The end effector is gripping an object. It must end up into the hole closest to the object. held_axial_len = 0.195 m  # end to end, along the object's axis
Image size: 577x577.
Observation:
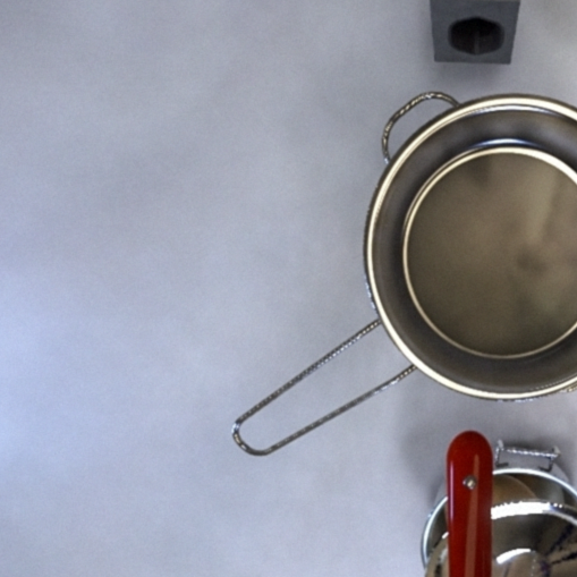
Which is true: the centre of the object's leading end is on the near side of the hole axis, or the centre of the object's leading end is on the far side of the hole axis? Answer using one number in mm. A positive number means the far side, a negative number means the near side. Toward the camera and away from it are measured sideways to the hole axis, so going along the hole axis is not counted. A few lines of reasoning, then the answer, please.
Leading end at (469, 430), hole at (476, 36)
Gap along the axis ≈ 152.7 mm
Pushed straight in, it lands at (466, 41)
Its miss has a component of 5.1 px to the far side
Scale that way ≈ 2.11 px/mm
Offset = 5.1 / 2.11 = 2.4 mm
Answer: 2.4
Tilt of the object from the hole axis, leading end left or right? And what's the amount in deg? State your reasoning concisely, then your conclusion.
Leading end at (469, 430)
30 mm back along its center line: (470, 511)
If it were straight, that would be at (470, 511)
The difference has a component of 0.5 px left
At about 2.7 px/mm, that's 0.5 / 2.7 = 0.2 mm
Its back end leans asin(0.2 / 30) = 0° that way
Answer: 0°
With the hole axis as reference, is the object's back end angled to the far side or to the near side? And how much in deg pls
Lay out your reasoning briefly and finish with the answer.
Leading end at (469, 430)
30 mm back along its center line: (470, 511)
If it were straight, that would be at (470, 511)
The difference has a component of 0.1 px to the far side
At about 0.87 px/mm, that's 0.1 / 0.87 = 0.1 mm
Its back end leans asin(0.1 / 30) = 0° that way
Answer: 0°
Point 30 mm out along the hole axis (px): (476, 110)
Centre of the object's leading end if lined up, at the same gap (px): (480, 431)
